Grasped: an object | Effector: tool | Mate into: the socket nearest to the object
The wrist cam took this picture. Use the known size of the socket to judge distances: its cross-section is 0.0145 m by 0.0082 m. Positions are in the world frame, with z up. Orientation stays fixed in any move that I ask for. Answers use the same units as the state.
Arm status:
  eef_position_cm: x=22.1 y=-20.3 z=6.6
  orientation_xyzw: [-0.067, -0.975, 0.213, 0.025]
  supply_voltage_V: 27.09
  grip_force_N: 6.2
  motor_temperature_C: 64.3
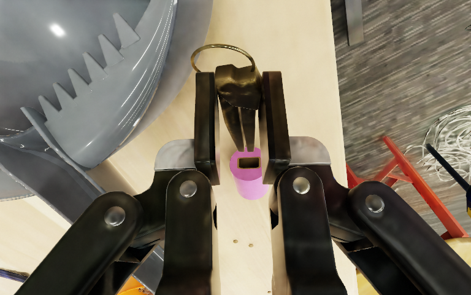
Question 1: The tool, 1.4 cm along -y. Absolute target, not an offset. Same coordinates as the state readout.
x=22.1 y=-21.7 z=6.6
